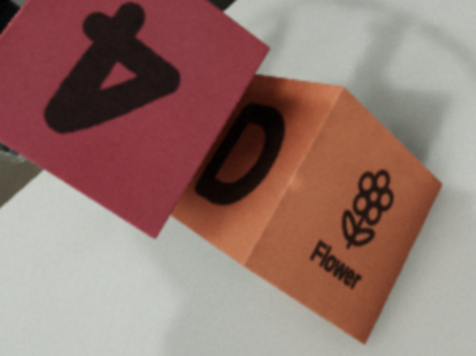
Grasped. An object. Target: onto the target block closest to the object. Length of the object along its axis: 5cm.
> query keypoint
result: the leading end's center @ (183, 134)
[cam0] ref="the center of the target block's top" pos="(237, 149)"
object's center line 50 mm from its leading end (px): (23, 24)
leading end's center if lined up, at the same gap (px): (196, 117)
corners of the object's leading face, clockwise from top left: (201, 65), (271, 47), (155, 240), (114, 202)
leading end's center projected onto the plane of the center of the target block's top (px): (225, 166)

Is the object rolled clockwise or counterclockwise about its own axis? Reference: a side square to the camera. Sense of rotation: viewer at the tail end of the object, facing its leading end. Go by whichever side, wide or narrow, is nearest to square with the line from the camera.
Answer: counterclockwise
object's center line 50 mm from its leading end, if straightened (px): (30, 18)

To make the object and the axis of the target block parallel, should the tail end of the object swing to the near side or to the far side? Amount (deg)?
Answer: near side, 14°

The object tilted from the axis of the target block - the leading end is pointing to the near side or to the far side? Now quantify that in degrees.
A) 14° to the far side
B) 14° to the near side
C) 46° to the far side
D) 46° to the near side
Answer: B
